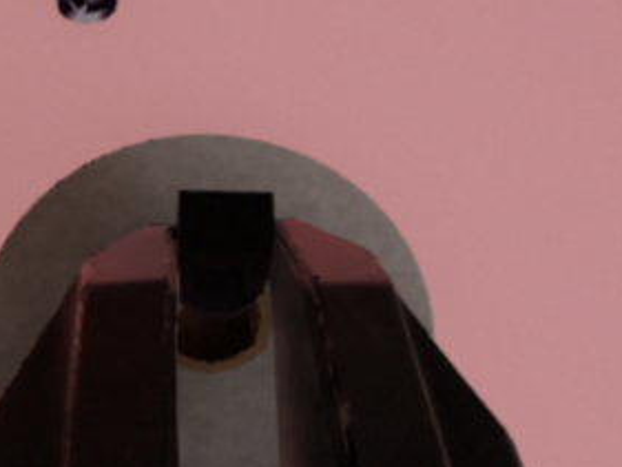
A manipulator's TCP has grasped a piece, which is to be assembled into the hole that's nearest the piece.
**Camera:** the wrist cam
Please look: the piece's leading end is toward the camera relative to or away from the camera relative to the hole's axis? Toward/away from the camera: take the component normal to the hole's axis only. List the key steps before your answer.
Lower end at (217, 275), hole at (209, 315)
Gap along the axis ≈ 15.2 mm
Pushed straight in, it lands at (211, 330)
Its miss has a component of 15.0 px toward the camera
Scale that way ≈ 6.71 px/mm
Offset = 15.0 / 6.71 = 2.2 mm
Answer: Toward
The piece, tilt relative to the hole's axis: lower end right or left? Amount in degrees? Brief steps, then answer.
Lower end at (217, 275)
10 mm back along its center line: (222, 243)
If it were straight, that would be at (221, 231)
The difference has a component of 2.3 px right
At about 9.11 px/mm, that's 2.3 / 9.11 = 0.3 mm
Its top leans asin(0.3 / 10) = 2° that way, so its lower end points left
Answer: Left, 2 degrees
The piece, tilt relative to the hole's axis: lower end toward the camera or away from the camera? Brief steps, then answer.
Lower end at (217, 275)
10 mm back along its center line: (222, 243)
If it were straight, that would be at (221, 231)
The difference has a component of 11.3 px toward the camera
At about 7.78 px/mm, that's 11.3 / 7.78 = 1.5 mm
Its top leans asin(1.5 / 10) = 9° that way, so its lower end points away from the camera
Answer: Away
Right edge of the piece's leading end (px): (265, 280)
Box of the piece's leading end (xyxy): [169, 231, 264, 320]
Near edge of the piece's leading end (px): (212, 321)
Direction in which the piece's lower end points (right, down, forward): [0.02, 0.49, 0.87]
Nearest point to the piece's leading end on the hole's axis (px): (215, 258)
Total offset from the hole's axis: 2.3 mm
